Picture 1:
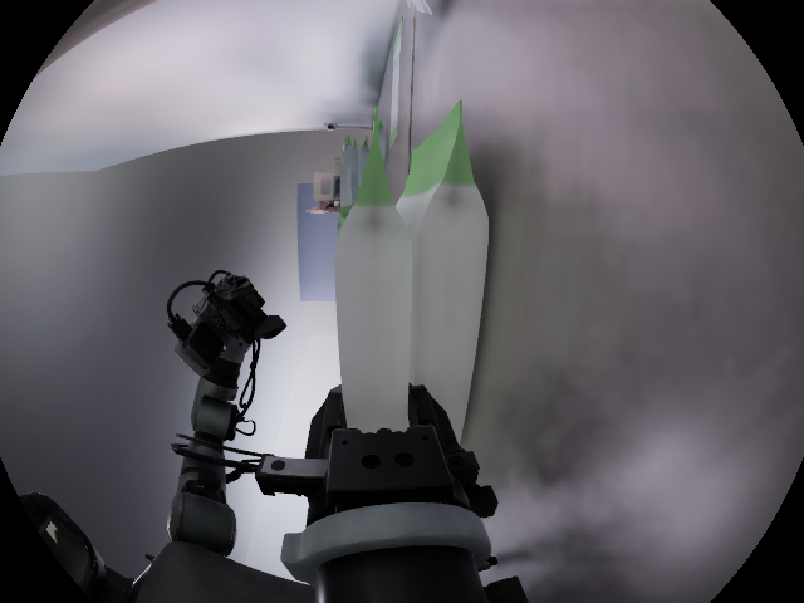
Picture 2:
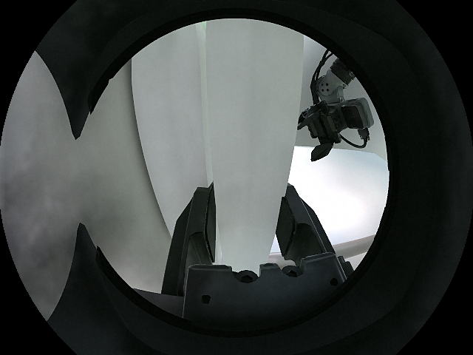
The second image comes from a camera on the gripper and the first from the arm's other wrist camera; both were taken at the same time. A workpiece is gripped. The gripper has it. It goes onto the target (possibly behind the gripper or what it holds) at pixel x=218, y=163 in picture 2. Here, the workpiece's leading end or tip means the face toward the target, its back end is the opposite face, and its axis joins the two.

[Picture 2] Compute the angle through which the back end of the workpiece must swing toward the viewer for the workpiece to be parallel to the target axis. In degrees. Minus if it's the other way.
0

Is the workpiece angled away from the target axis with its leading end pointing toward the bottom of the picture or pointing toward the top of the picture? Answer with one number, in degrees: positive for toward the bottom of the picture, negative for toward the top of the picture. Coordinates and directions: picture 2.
+1

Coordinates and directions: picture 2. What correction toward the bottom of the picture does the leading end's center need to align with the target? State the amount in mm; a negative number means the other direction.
+6.8

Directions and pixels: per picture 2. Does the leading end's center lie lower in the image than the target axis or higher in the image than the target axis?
Higher

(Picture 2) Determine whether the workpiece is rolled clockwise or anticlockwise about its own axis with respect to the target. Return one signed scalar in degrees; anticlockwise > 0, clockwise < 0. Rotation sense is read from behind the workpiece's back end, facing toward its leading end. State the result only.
+1

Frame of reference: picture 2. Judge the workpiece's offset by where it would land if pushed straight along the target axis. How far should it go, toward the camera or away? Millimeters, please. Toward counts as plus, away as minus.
-19.4 mm

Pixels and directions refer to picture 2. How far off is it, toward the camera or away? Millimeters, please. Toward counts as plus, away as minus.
+19.4 mm
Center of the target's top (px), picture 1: [397, 338]
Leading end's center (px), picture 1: [395, 365]
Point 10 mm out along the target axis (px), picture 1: [384, 338]
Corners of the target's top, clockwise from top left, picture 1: [391, 211], [421, 213], [406, 489], [387, 389]
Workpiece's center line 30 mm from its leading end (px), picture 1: [353, 366]
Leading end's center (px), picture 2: [220, 156]
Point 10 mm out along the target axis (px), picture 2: [229, 163]
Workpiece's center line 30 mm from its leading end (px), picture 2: [256, 155]
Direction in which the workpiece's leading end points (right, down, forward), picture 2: [-1.00, 0.02, -0.04]
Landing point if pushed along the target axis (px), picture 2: [216, 156]
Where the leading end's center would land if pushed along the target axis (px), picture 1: [399, 365]

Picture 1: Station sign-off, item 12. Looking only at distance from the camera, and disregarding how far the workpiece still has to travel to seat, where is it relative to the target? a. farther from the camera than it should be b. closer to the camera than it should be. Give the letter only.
b

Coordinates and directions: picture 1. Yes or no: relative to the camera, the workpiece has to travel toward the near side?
No
